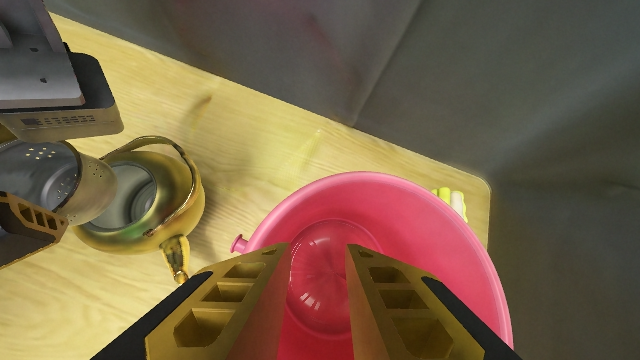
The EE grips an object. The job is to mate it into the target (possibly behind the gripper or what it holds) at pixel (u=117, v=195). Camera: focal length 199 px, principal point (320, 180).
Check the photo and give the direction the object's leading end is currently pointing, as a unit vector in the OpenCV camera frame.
[-0.12, 0.27, 0.96]

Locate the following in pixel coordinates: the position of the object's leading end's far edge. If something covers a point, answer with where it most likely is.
(48, 184)

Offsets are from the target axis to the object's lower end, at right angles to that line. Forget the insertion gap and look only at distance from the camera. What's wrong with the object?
Too far from the camera.

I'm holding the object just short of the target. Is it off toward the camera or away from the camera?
It's off away from the camera.

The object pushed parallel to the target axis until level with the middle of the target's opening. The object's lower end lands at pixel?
(111, 197)

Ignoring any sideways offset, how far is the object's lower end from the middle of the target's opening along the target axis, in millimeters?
31.1 mm

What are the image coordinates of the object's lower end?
(82, 191)

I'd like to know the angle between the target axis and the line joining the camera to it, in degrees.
40°

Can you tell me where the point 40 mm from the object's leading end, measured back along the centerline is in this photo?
(27, 180)

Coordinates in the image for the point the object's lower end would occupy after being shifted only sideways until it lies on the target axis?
(89, 188)
